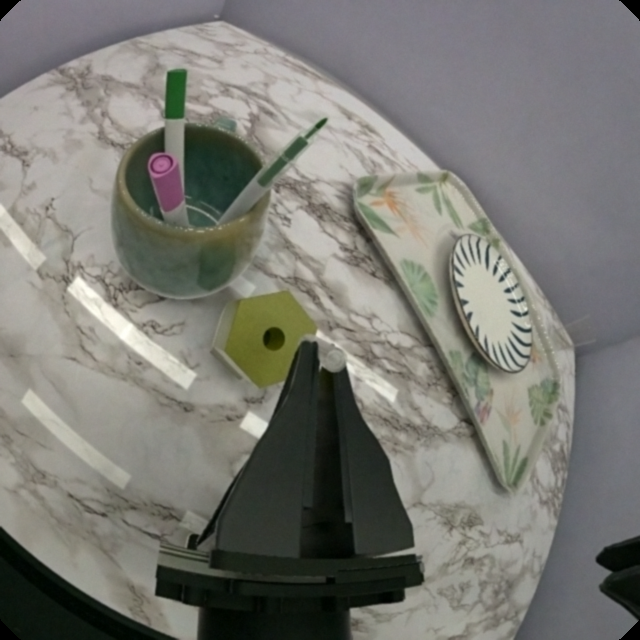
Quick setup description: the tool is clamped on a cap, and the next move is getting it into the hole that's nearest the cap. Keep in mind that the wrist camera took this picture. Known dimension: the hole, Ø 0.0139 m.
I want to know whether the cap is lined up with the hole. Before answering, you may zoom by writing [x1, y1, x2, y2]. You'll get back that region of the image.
[250, 270, 380, 400]
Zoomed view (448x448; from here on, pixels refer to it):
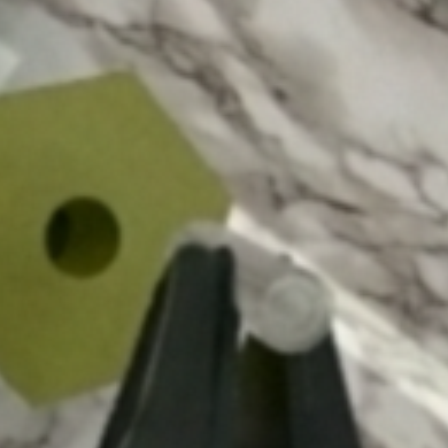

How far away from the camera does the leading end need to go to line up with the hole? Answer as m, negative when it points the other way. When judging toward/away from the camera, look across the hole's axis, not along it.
-0.0049

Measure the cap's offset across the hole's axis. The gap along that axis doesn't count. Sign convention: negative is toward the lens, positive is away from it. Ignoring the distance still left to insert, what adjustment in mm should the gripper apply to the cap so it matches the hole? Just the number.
-4.9

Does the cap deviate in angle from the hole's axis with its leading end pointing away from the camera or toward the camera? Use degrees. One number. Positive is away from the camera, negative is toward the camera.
13

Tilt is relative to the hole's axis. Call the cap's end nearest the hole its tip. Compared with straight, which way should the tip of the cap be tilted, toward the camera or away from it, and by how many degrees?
Toward the camera, 13°

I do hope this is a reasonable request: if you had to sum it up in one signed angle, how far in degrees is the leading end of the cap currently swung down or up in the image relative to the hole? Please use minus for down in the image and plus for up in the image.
+6°

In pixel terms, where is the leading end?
[202, 257]

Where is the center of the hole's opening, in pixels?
[83, 237]

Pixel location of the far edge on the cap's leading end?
[237, 263]

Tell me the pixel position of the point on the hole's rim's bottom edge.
[77, 278]

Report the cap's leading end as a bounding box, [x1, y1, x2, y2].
[165, 219, 238, 294]

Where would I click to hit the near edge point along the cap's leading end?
[165, 251]

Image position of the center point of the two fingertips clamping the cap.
[205, 335]

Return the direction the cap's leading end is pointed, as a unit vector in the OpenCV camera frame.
[-0.27, -0.06, 0.96]

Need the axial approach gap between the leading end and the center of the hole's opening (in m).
0.0334 m

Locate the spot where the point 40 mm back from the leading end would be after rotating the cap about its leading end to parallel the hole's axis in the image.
[375, 281]

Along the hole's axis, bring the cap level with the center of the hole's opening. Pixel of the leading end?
[109, 243]
